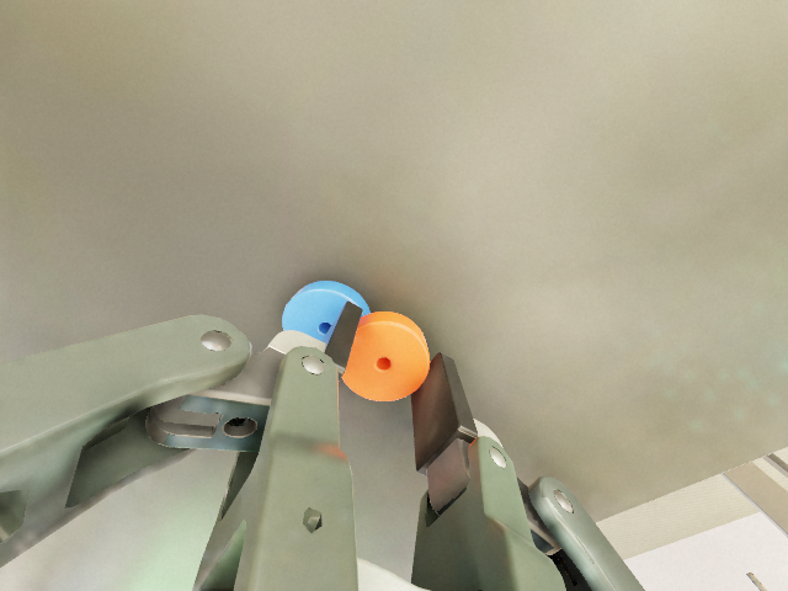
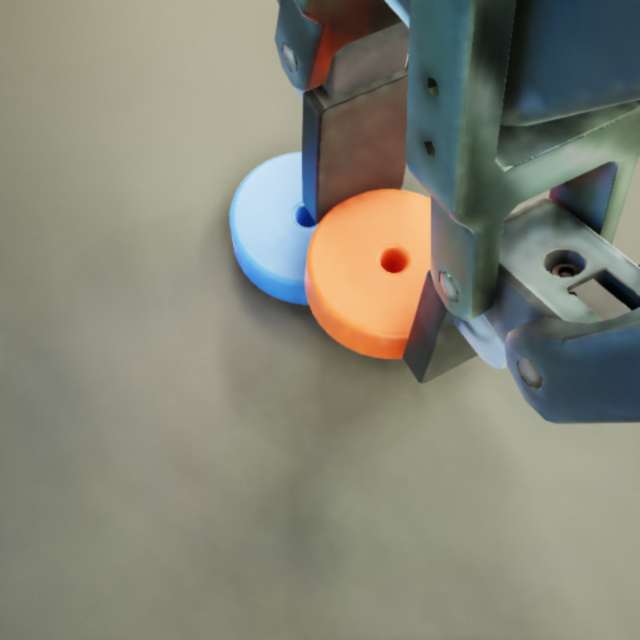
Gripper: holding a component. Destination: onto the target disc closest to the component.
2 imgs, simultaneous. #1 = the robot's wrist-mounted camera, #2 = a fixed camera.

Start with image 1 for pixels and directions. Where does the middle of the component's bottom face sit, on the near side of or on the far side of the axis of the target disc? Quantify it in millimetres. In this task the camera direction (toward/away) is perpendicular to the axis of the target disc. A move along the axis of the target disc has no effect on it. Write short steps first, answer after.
Image 1: leading end at (384, 350), target disc at (325, 329)
Image 2: leading end at (386, 285), target disc at (307, 215)
Let g be the gap along the axis, d the offset away from image 1's camera, and s the offset to the right in image 1
s ≈ 24.8 mm
In image 1 it looks -1.6 mm out along the axis: 0.56 g + 0.82 d - 0.16 s = -1.6
In image 2 it looks -14.6 mm out along the axis: 0.54 g - 0.59 d - 0.6 s = -14.6
Solving: g = 2.1 mm, d = 1.5 mm
Final answer: 1.5 mm to the far side
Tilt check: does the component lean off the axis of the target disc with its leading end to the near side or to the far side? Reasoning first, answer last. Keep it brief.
If it were straight, the component would be seen about 35° from end-on
It's seen about 32° from end-on
Its back end leans 35 - 32 = 3° to the near side, so its leading end points to the far side
Final answer: far side
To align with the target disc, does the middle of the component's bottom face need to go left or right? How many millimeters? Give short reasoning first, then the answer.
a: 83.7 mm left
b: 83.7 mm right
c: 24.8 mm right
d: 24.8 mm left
Leading end at (384, 350), target disc at (325, 329)
Gap along the axis ≈ 2.0 mm
Pushed straight on, it lands at (384, 347)
Its miss has a component of 61.5 px right
Scale that way ≈ 2.48 px/mm
Offset = 61.5 / 2.48 = 24.8 mm
Final answer: d
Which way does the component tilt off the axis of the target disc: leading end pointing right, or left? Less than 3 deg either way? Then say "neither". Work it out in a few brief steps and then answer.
Leading end at (384, 350)
10 mm back along its center line: (383, 364)
If it were straight, that would be at (382, 365)
The difference has a component of 0.6 px right
At about 2.68 px/mm, that's 0.6 / 2.68 = 0.2 mm
Its back end leans asin(0.2 / 10) = 1° that way, so its leading end points left
Final answer: neither
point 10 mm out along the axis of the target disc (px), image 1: (319, 343)
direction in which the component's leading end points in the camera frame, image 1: [-0.01, -0.36, 0.93]
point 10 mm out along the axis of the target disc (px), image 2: (307, 189)
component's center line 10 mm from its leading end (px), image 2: (393, 260)
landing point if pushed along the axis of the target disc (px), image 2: (385, 289)
